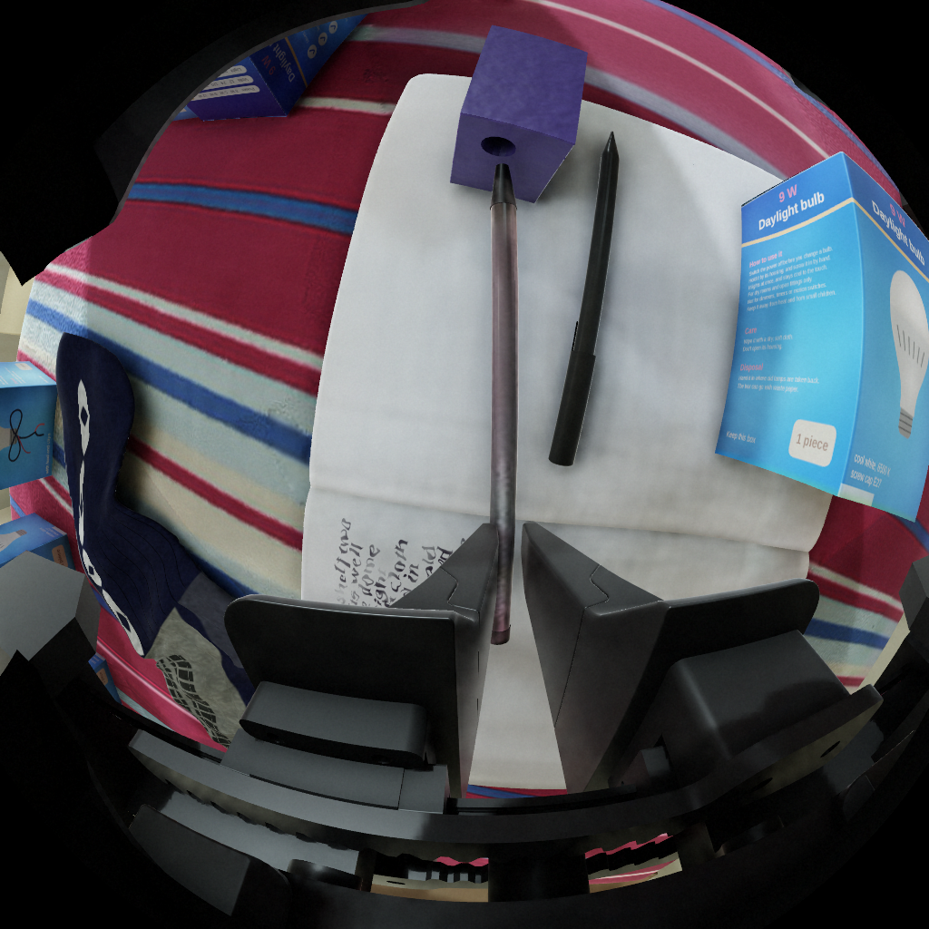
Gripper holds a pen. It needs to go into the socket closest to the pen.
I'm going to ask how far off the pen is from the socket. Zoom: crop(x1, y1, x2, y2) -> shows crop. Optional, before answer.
crop(430, 120, 560, 250)
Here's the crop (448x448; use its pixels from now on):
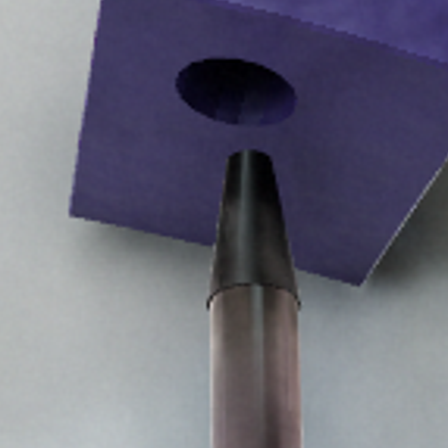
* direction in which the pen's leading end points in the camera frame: [0.01, -0.99, -0.16]
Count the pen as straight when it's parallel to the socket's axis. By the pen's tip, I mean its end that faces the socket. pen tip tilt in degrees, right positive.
-11
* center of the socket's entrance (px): [236, 93]
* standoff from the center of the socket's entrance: 0.0030 m
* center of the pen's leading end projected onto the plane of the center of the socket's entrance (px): [254, 129]
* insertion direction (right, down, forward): [0.20, -0.96, -0.19]
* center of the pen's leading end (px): [249, 153]
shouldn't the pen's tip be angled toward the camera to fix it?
yes
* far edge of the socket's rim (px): [229, 124]
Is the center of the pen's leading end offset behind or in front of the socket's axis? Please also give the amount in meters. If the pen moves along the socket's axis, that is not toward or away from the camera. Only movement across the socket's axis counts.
0.0052 m behind
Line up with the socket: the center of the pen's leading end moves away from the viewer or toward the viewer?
toward
